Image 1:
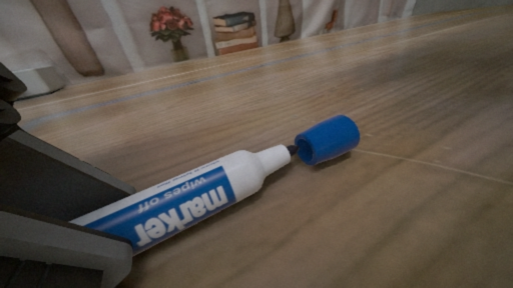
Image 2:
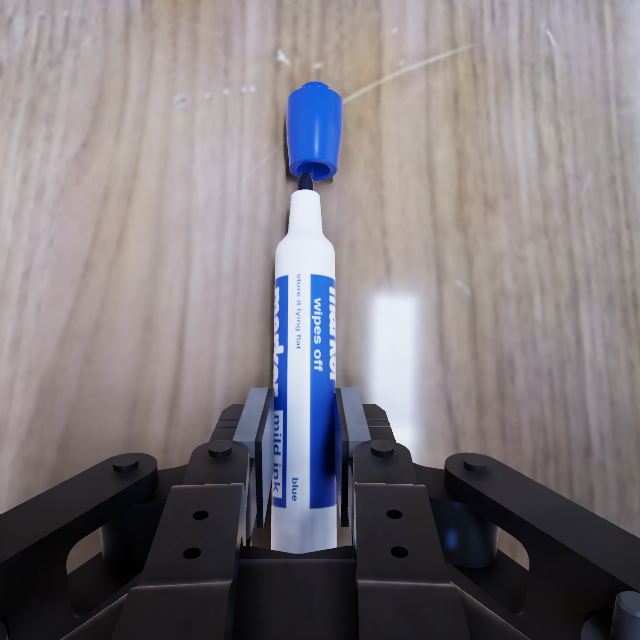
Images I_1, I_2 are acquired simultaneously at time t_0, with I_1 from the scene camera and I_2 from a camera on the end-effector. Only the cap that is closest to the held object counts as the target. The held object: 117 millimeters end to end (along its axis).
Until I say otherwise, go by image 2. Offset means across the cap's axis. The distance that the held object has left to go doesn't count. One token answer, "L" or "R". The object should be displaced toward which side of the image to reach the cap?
R

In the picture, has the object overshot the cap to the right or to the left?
It has overshot to the left.
